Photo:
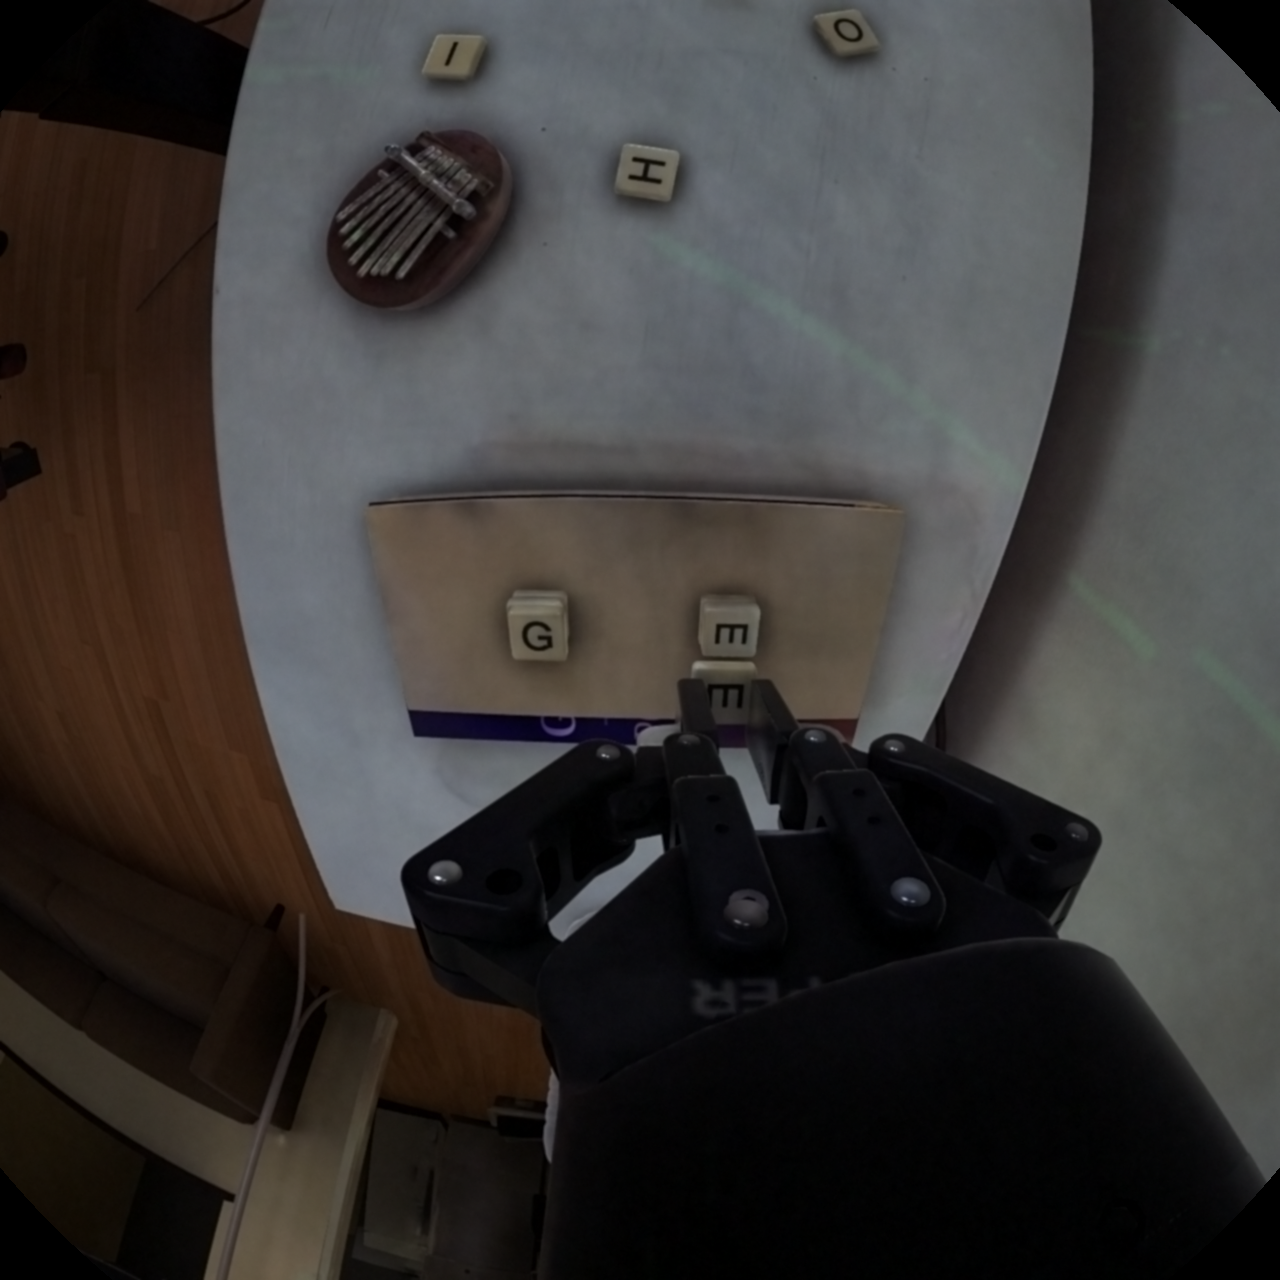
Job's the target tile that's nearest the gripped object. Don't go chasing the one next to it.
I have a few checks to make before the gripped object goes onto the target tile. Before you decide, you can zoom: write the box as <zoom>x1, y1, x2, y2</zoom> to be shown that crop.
<zoom>650, 580, 830, 760</zoom>
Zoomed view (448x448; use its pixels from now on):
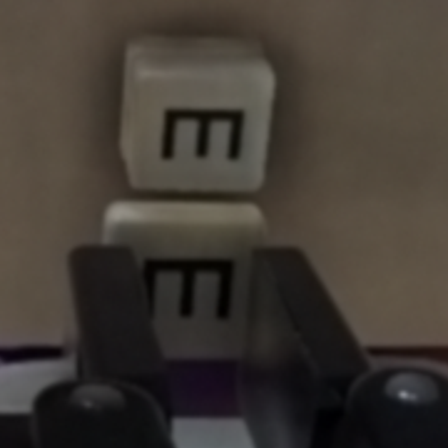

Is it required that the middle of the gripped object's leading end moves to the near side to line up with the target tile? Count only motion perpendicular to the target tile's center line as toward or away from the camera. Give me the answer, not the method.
Yes

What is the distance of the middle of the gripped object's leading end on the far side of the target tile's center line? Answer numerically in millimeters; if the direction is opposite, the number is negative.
3

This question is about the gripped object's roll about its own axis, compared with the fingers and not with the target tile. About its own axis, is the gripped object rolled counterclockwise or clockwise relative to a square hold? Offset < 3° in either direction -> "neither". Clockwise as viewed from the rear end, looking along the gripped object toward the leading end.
neither

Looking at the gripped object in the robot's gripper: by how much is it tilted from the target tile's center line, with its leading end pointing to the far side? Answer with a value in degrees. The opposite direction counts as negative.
12
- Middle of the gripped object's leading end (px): (177, 274)
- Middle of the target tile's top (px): (201, 134)
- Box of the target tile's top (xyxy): [128, 70, 277, 195]
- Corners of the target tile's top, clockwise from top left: (137, 70), (277, 74), (262, 195), (128, 193)
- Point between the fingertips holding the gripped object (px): (178, 323)
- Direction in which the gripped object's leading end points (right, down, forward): [-0.01, -0.30, 0.95]
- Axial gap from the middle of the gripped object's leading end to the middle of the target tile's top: 27 mm
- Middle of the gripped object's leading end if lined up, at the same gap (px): (227, 243)
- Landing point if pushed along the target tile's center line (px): (158, 162)
